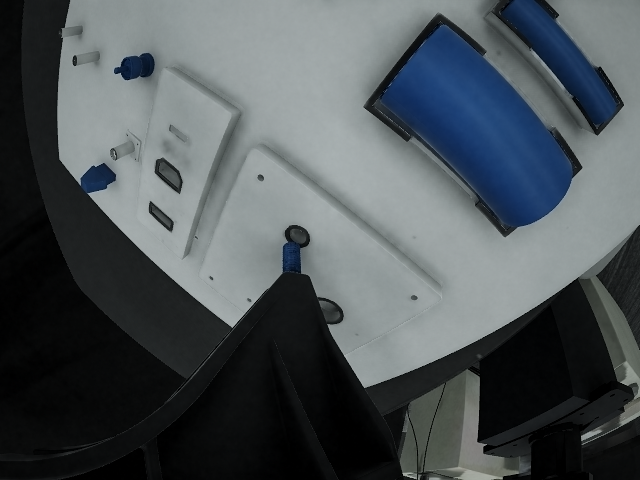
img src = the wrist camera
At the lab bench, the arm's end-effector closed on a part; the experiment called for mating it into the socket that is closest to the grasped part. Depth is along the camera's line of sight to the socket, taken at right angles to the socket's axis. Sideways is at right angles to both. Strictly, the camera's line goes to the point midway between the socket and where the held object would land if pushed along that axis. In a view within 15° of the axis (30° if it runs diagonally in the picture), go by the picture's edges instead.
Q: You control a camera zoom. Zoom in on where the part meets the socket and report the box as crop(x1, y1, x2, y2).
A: crop(240, 190, 340, 290)
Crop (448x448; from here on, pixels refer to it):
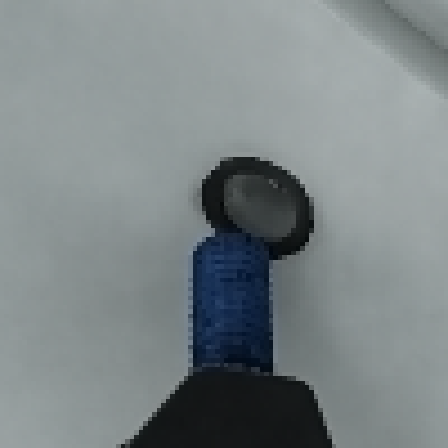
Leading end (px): (230, 255)
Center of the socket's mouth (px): (256, 209)
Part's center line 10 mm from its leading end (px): (228, 332)
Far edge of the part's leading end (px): (213, 277)
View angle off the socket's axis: 41 degrees
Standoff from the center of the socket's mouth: 3.3 mm
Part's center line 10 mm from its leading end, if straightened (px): (188, 311)
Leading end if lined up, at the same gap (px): (243, 226)
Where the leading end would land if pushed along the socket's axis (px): (243, 238)
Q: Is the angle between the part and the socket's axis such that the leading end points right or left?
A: Left
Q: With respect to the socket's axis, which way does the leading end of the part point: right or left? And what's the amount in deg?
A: Left, 26 degrees
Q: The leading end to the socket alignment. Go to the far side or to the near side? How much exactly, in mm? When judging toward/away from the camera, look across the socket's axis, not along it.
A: Near side, 4.4 mm
